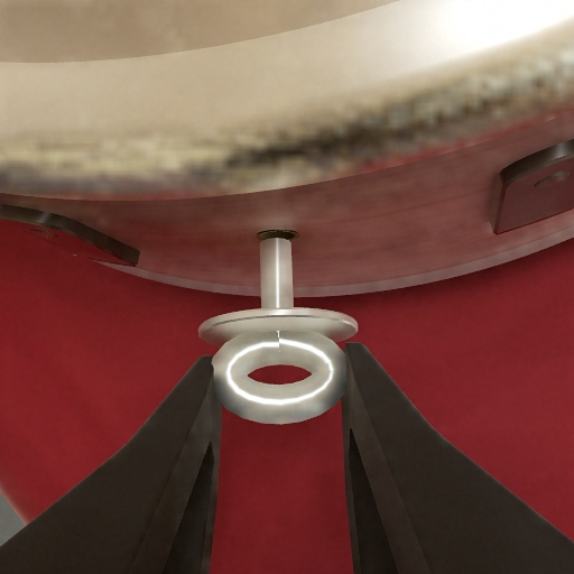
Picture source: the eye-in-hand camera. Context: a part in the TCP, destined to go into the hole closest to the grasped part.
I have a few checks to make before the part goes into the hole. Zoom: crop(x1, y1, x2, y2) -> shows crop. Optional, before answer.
crop(160, 180, 430, 450)
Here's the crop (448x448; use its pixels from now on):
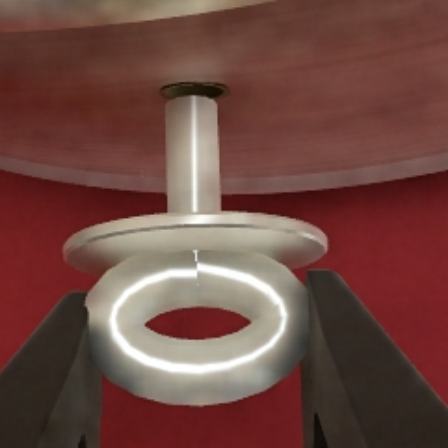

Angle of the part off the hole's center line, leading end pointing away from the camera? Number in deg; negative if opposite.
+6

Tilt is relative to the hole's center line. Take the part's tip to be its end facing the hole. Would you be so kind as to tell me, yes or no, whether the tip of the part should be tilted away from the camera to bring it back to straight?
No

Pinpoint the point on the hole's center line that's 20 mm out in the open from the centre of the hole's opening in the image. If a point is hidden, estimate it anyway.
(198, 274)

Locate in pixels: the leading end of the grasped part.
(190, 104)

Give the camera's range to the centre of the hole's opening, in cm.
12.1 cm

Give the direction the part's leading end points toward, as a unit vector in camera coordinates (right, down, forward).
[-0.04, -0.96, 0.28]

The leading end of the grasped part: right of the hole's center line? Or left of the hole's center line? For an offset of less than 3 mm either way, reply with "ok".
ok

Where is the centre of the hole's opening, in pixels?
(195, 93)

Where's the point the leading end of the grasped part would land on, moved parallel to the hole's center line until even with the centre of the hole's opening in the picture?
(190, 85)

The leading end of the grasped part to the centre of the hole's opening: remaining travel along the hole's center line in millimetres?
2.2 mm

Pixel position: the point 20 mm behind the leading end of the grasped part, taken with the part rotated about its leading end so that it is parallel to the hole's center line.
(194, 292)

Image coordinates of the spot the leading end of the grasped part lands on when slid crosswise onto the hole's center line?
(195, 112)

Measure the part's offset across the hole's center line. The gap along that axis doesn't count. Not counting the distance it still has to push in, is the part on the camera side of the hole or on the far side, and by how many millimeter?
On the camera side, 3.7 mm.

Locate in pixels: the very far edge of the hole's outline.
(195, 100)
